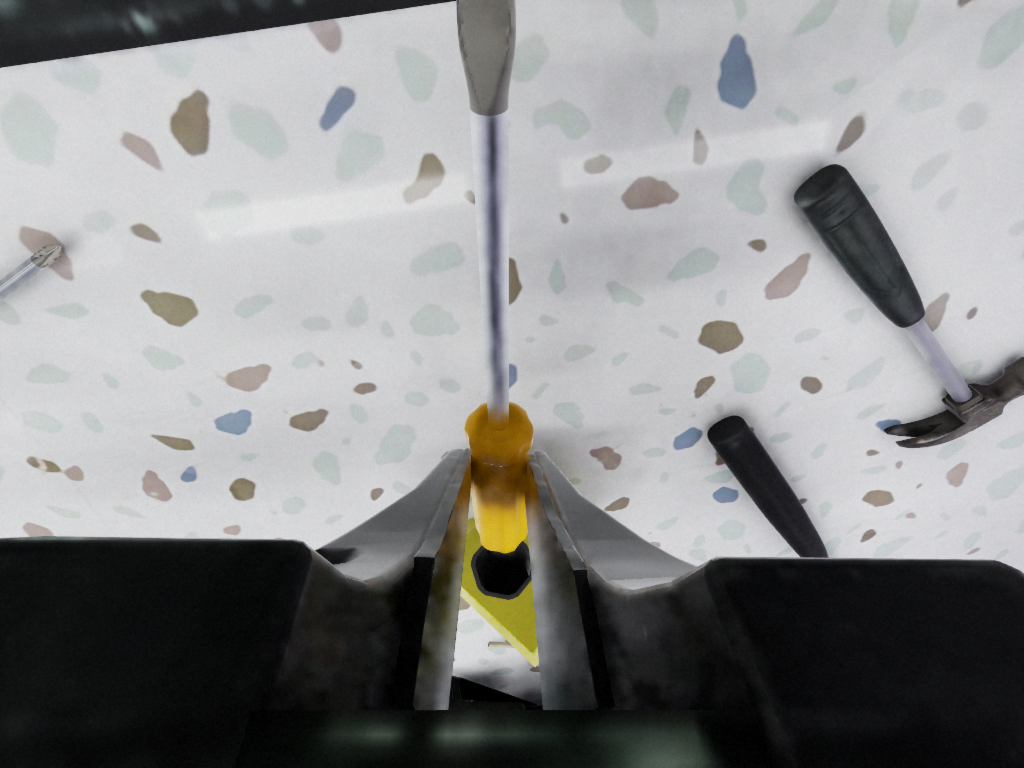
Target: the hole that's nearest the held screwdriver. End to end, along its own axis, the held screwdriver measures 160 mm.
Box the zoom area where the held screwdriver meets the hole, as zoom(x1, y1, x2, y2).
zoom(350, 440, 590, 680)
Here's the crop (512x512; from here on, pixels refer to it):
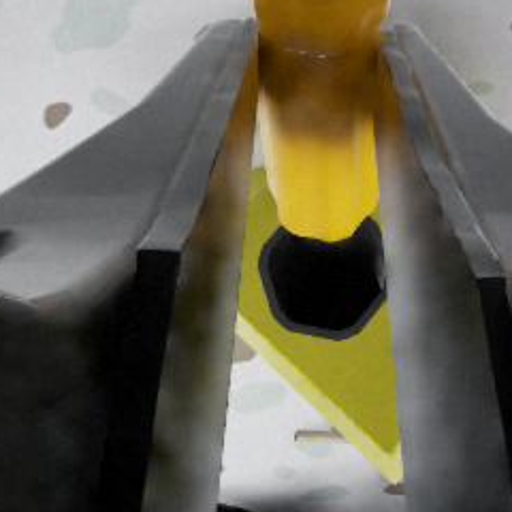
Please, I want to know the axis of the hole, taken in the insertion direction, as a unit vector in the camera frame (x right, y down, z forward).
[0.05, 0.55, 0.83]
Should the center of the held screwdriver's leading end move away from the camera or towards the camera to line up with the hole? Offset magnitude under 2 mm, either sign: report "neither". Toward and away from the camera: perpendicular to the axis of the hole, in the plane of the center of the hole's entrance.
Towards
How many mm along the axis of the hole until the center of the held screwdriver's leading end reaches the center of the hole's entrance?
Unclear from nearly end-on: probably 28 to 51 mm. A side view would settle it.
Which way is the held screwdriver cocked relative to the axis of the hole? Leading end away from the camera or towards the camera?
Towards
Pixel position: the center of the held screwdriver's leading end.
(324, 192)
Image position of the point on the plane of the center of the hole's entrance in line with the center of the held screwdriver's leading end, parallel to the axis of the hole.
(336, 249)
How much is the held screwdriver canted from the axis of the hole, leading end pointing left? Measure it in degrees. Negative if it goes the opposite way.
+4.3
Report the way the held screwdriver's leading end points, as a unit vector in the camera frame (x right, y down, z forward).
[-0.01, 0.61, 0.79]
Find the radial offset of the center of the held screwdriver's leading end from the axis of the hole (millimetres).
4.1 mm
